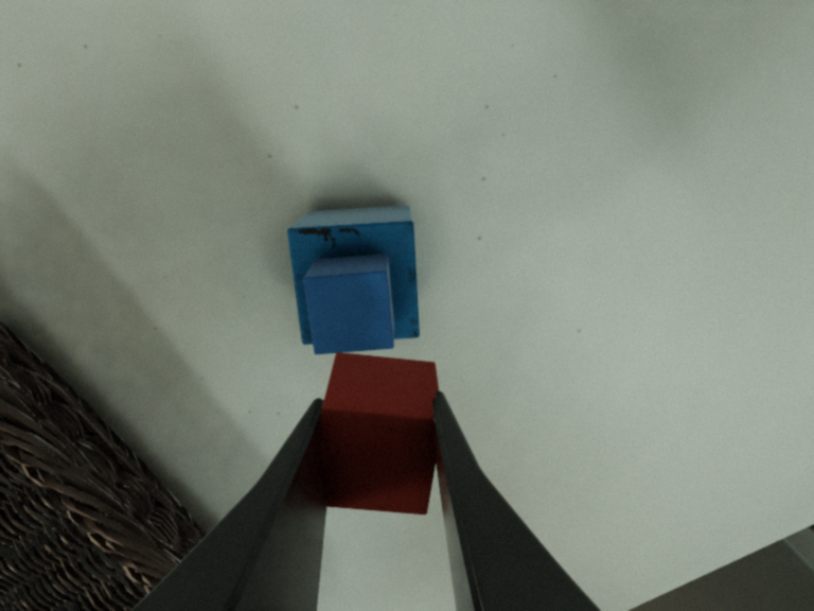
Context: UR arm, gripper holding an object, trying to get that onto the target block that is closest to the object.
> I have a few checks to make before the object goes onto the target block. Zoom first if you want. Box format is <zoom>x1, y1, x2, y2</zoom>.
<zoom>240, 210, 530, 500</zoom>
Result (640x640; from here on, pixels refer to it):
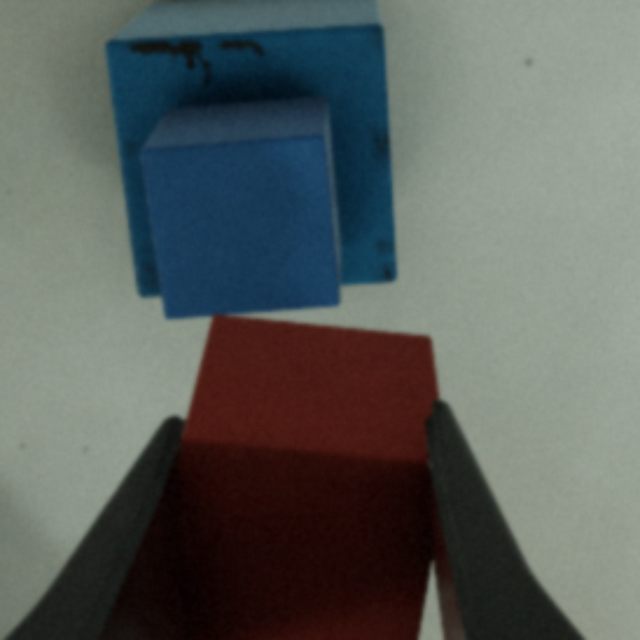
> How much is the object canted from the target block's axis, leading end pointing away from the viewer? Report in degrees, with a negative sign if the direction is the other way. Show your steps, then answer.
If it were straight, the object would be seen about 29° from end-on
It's seen about 33° from end-on
Its rear end leans 33 - 29 = 4° away from the viewer, so its leading end points toward the viewer
=> -4
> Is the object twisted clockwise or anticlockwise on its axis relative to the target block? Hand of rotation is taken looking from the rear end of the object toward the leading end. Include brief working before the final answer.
Across its leading end, its midline runs from (205, 409) to (417, 429)
Matched to the target block, that would run from (205, 427) to (418, 412)
So it's rolled about 11° clockwise
=> clockwise
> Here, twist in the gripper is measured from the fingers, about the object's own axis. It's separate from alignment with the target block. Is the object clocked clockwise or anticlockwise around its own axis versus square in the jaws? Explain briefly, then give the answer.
Across its leading end, its midline runs from (205, 409) to (417, 429)
Square in the fingers, that would run from (205, 426) to (418, 413)
So it's rolled about 10° clockwise
=> clockwise
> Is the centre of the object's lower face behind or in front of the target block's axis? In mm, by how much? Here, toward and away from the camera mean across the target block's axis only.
behind, 11.3 mm
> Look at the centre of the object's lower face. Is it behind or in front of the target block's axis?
behind
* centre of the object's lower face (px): (311, 419)
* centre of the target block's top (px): (242, 230)
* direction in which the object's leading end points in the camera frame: [-0.01, -0.38, 0.93]
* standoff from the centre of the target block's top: 37.5 mm
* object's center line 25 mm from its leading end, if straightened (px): (304, 528)
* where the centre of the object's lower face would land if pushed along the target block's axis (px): (319, 308)
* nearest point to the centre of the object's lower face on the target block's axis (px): (215, 326)
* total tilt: 4°
